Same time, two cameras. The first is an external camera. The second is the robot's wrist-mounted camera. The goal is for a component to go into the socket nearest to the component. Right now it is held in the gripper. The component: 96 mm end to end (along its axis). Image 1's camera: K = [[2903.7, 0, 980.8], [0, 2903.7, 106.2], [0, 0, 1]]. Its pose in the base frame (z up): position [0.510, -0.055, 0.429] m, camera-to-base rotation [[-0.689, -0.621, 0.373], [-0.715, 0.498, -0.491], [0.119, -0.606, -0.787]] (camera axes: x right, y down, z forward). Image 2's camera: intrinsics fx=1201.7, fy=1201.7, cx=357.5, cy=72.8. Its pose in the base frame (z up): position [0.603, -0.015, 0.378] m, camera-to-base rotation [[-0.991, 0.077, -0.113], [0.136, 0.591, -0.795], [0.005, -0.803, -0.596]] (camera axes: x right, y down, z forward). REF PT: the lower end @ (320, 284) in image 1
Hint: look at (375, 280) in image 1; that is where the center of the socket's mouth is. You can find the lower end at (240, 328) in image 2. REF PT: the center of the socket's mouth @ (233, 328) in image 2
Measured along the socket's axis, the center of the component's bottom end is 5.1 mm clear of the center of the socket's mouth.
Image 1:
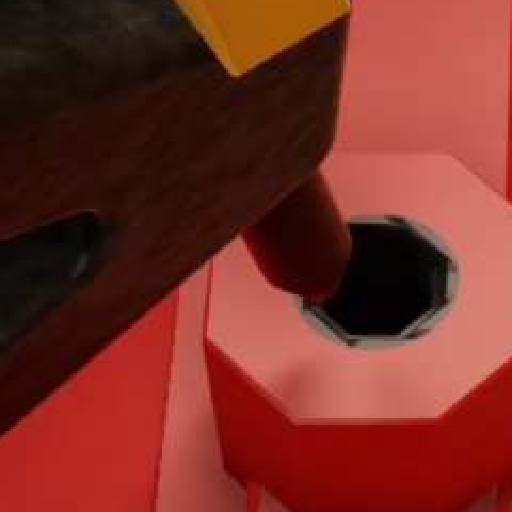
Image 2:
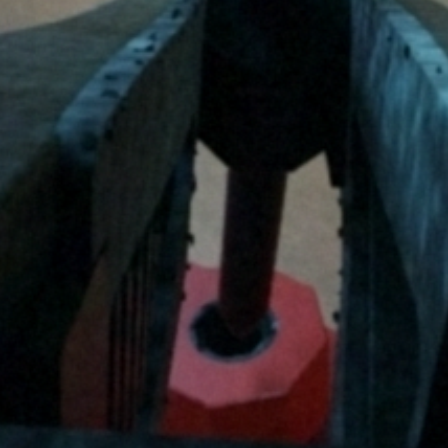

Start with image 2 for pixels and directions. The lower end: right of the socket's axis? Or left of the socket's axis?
Right
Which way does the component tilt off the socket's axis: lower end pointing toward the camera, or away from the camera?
Away
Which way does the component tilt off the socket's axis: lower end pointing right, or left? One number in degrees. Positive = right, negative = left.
-5
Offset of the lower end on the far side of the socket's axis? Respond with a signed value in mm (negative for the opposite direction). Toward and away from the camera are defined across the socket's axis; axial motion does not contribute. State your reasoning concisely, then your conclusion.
Image 2: lower end at (240, 328), socket at (233, 328)
Image 1: lower end at (320, 284), socket at (375, 280)
Let g be the gap along the axis, d the offset away from image 2's camera, and s the offset to the right in image 2
s ≈ 0.9 mm
In image 2 it looks -0.1 mm out along the axis: 0.67 g + 0.75 d = -0.1
In image 1 it looks -3.5 mm across the axis (right is positive): 0.84 d + 0.55 s = -3.5
Solving: g = 5.2 mm, d = -4.8 mm
=> -4.8
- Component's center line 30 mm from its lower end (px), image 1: (222, 85)
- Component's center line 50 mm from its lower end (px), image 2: (272, 37)
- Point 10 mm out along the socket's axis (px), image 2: (228, 270)
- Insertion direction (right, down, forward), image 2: [0.00, 0.80, 0.60]
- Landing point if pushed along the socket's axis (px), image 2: (243, 357)
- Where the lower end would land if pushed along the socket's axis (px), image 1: (325, 327)
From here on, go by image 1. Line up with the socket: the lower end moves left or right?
Right
